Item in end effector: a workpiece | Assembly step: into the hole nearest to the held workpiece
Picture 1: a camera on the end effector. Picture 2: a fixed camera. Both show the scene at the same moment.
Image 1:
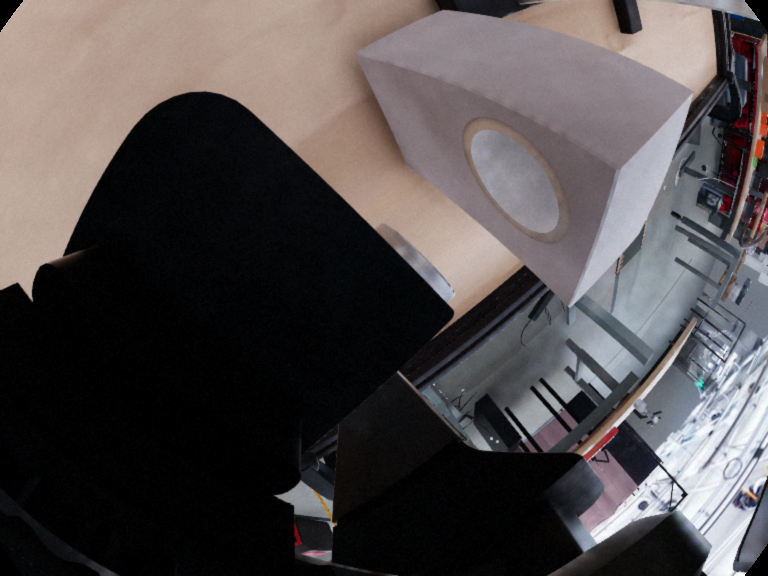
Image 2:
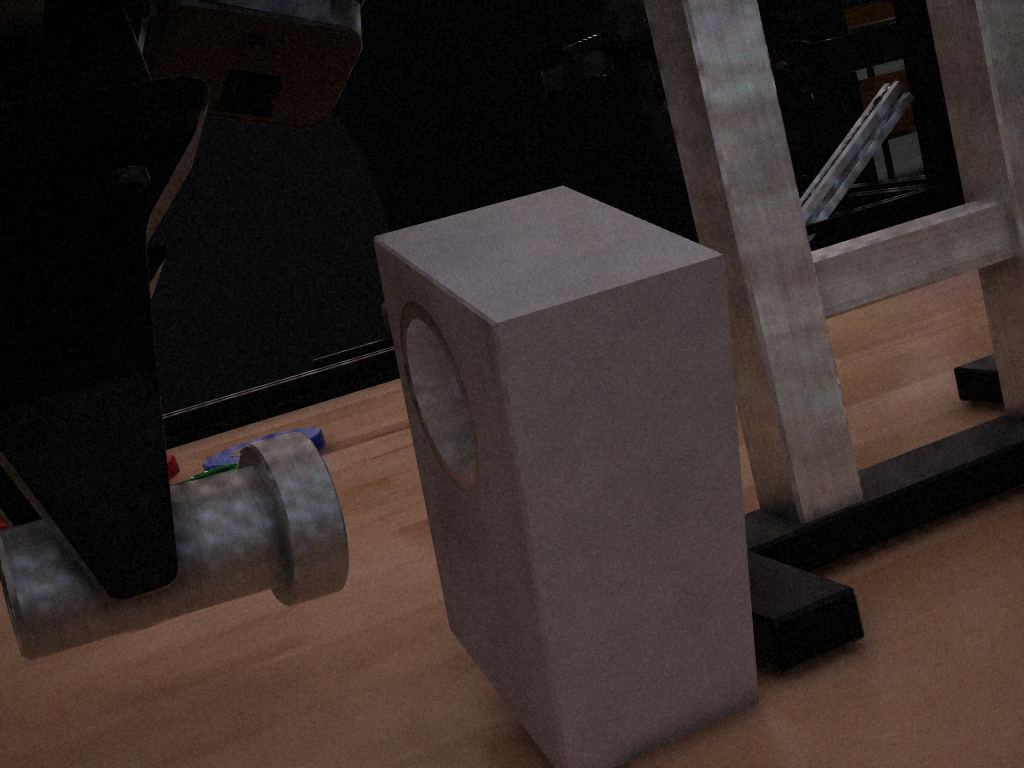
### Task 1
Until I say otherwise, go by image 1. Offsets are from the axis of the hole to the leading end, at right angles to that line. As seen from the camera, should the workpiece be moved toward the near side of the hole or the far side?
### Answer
near
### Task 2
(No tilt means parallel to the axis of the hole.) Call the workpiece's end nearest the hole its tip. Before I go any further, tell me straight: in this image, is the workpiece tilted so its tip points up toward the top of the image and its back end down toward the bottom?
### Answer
Yes
